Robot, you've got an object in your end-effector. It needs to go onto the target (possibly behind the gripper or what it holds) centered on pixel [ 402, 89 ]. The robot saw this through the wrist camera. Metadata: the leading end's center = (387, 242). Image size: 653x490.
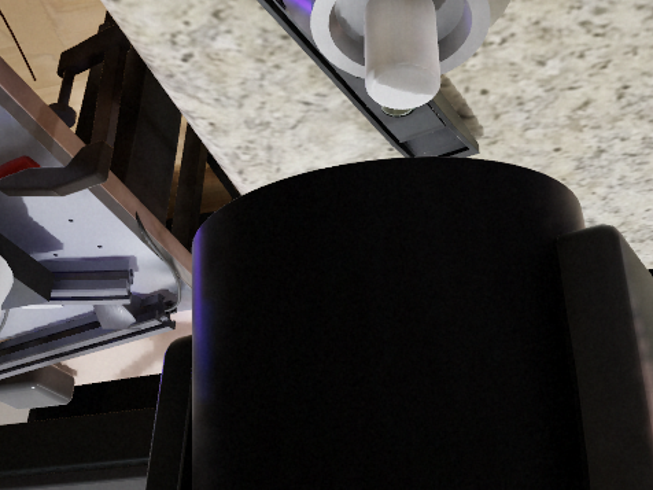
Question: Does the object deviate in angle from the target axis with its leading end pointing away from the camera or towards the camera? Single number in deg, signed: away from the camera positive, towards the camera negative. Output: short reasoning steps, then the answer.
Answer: If it were straight, the object would be seen about 60° from end-on
It's seen about 69° from end-on
Its rear end leans 69 - 60 = 9° away from the camera, so its leading end points towards the camera
Answer: -9
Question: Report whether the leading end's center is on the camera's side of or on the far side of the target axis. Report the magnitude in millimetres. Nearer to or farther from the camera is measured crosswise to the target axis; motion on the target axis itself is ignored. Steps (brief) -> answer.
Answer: Leading end at (387, 242), target at (402, 89)
Gap along the axis ≈ 30.2 mm
Pushed straight on, it lands at (382, 70)
Its miss has a component of 19.1 px towards the camera
Scale that way ≈ 4.2 px/mm
Offset = 19.1 / 4.2 = 4.5 mm
Answer: Camera's side, 4.5 mm
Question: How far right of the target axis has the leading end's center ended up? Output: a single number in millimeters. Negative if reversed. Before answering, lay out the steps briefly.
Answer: Leading end at (387, 242), target at (402, 89)
Gap along the axis ≈ 30.2 mm
Pushed straight on, it lands at (382, 70)
Its miss has a component of 19.4 px left
Scale that way ≈ 6.43 px/mm
Offset = 19.4 / 6.43 = 3.0 mm
Answer: -3.0
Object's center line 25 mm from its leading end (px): (408, 435)
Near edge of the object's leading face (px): (384, 156)
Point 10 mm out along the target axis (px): (404, 140)
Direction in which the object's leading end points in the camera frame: [-0.09, -0.89, 0.44]
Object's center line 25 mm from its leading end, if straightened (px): (391, 427)
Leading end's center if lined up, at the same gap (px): (409, 258)
